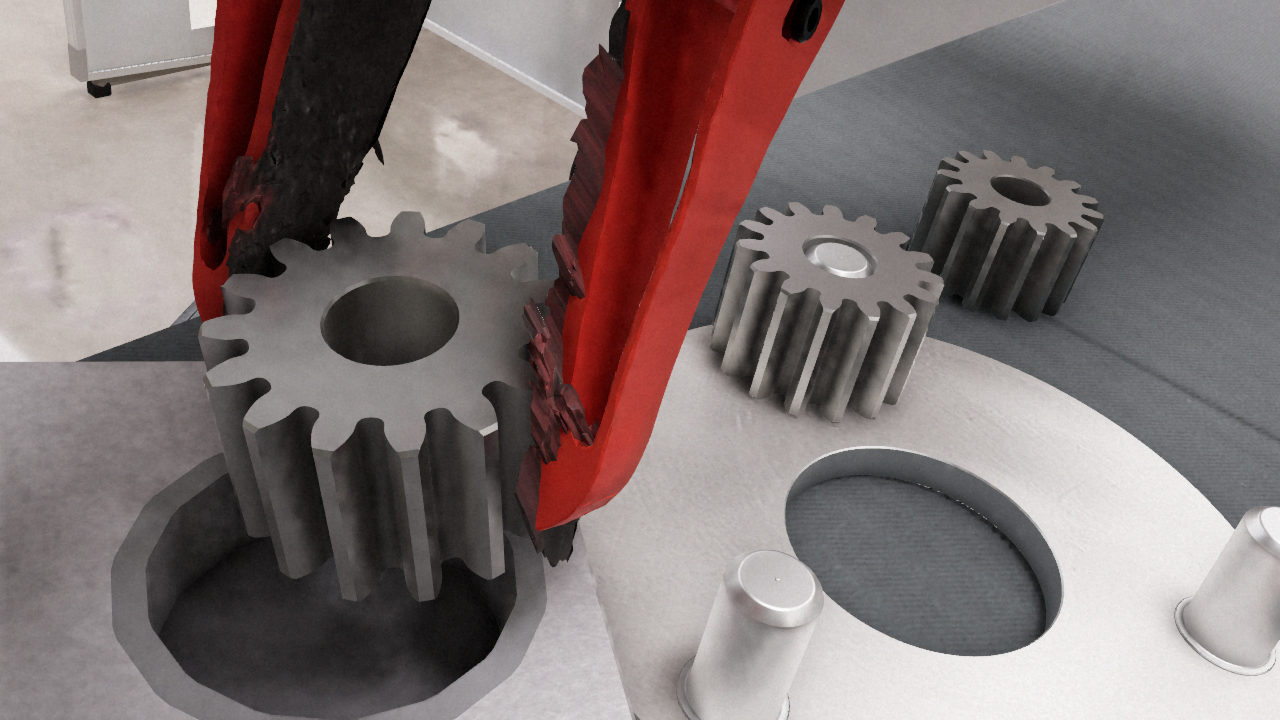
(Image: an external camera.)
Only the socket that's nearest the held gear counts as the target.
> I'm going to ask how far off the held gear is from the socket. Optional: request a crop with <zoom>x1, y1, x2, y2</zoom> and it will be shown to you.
<zoom>150, 10, 860, 720</zoom>
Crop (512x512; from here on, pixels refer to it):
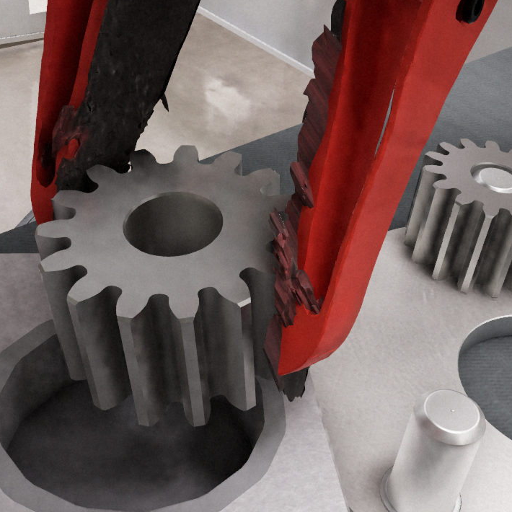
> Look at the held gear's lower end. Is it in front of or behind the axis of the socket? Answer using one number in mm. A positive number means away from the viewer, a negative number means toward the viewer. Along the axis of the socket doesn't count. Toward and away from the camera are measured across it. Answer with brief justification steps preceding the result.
Leading end at (186, 330), socket at (135, 402)
Gap along the axis ≈ 7.3 mm
Pushed straight in, it lands at (183, 360)
Its miss has a component of 44.9 px away from the viewer
Scale that way ≈ 4.09 px/mm
Offset = 44.9 / 4.09 = 11.0 mm
So: +11.0
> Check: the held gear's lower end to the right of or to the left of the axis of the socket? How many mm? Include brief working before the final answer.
Leading end at (186, 330), socket at (135, 402)
Gap along the axis ≈ 7.3 mm
Pushed straight in, it lands at (183, 360)
Its miss has a component of 44.5 px to the right
Scale that way ≈ 5.76 px/mm
Offset = 44.5 / 5.76 = 7.7 mm
So: 7.7 mm right
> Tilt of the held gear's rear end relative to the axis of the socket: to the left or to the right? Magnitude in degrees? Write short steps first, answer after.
Leading end at (186, 330)
20 mm back along its center line: (176, 248)
If it were straight, that would be at (195, 241)
The difference has a component of 18.8 px to the left
At about 6.21 px/mm, that's 18.8 / 6.21 = 3.0 mm
Its rear end leans asin(3.0 / 20) = 9° that way, so its leading end points to the right
So: 9° left
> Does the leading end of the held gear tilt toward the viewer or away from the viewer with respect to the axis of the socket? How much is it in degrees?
6° away
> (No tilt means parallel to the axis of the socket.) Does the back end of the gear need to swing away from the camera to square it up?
Yes
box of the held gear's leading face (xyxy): [63, 251, 305, 428]
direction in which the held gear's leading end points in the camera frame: [-0.05, 0.73, 0.68]
